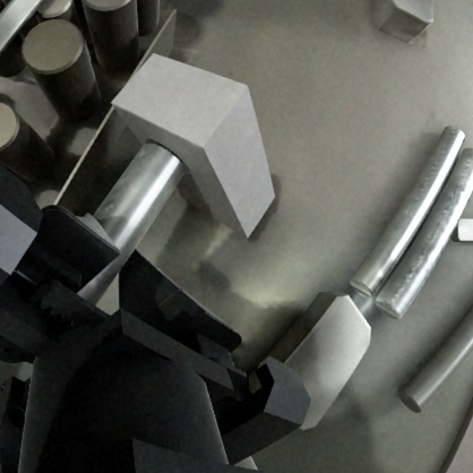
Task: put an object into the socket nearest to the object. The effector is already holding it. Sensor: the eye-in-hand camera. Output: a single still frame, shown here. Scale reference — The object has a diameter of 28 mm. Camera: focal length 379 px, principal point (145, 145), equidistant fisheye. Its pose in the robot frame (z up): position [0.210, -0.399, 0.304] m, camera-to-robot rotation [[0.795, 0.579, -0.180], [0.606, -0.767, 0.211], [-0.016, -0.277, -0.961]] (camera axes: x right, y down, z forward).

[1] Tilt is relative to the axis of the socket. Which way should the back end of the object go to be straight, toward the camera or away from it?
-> Away from the camera, by 8°.

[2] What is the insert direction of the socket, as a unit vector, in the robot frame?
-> [0.00, 1.00, 0.00]

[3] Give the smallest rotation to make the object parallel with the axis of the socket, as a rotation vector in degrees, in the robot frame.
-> [8, 0, -4]

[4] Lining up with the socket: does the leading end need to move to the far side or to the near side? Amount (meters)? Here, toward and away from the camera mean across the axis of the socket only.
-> Unclear from this view: somewhere between 0.003 m to the near side and 0.010 m to the far side. I'd look again from closer, or from another side.

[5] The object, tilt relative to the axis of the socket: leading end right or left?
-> Left

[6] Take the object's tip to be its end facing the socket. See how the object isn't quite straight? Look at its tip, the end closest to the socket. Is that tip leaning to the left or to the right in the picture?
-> Left

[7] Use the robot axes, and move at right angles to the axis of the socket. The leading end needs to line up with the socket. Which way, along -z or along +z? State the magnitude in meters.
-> Hard to tell from this view: probably between 0.006 m -z and 0.005 m +z. A closer look or another angle would help.

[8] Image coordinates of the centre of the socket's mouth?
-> (167, 156)

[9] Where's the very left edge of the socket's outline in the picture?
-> (145, 139)

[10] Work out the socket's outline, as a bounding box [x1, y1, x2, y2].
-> [145, 138, 190, 174]

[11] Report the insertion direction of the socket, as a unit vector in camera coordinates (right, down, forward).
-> [0.61, -0.77, 0.21]

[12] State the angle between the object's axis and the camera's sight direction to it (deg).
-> 69

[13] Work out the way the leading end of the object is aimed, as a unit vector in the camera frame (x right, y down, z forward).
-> [0.54, -0.76, 0.35]

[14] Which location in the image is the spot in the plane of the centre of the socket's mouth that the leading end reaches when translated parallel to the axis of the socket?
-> (167, 154)

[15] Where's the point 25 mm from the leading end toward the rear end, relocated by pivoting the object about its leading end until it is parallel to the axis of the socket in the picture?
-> (137, 192)
